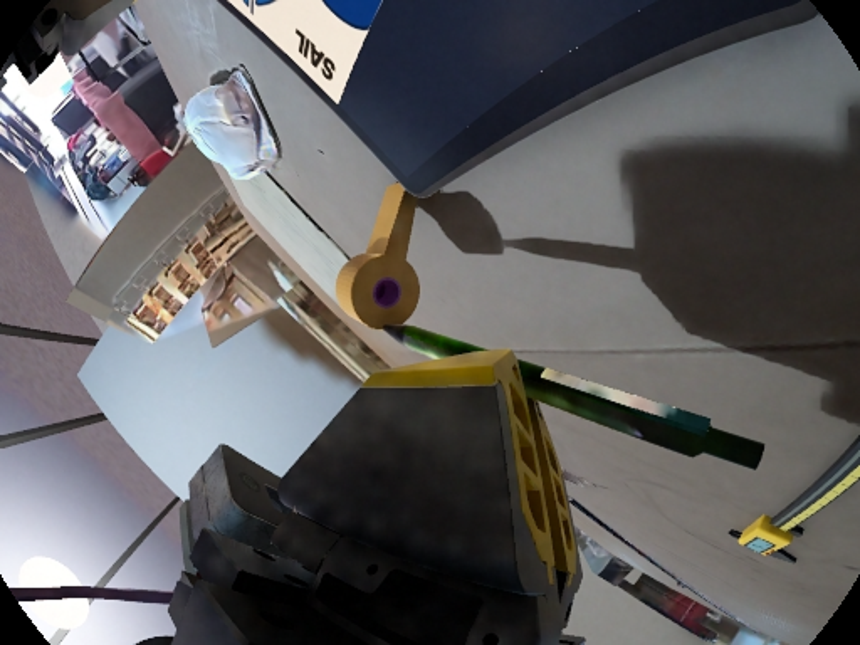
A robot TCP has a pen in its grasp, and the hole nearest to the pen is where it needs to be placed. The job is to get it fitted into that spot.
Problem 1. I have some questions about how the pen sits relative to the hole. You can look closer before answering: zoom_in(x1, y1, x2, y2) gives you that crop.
zoom_in(290, 220, 460, 390)
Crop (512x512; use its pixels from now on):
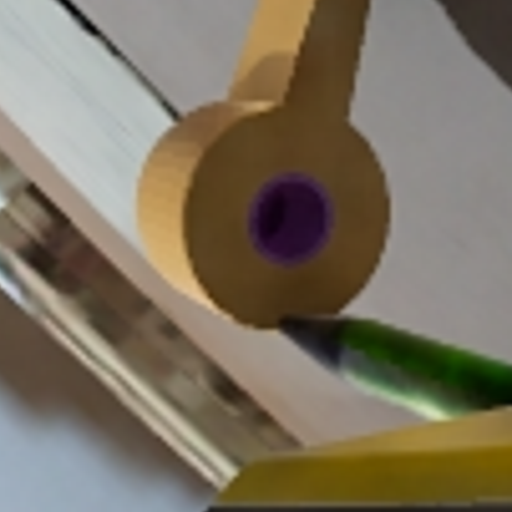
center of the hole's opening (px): [291, 219]
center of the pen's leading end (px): [282, 323]
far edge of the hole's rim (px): [323, 233]
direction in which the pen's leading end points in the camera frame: [-0.61, -0.17, 0.77]
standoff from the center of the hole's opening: 0.6 mm
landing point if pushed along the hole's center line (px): [281, 322]
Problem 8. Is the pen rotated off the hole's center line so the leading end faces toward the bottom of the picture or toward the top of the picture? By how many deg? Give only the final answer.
down, 3 degrees
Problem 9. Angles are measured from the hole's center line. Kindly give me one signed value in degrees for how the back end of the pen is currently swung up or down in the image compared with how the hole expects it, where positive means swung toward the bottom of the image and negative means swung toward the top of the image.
-3°
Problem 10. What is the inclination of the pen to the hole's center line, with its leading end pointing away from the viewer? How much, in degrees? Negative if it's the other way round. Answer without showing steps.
-5
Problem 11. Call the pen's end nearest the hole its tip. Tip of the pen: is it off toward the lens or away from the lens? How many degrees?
Toward the lens, 5°
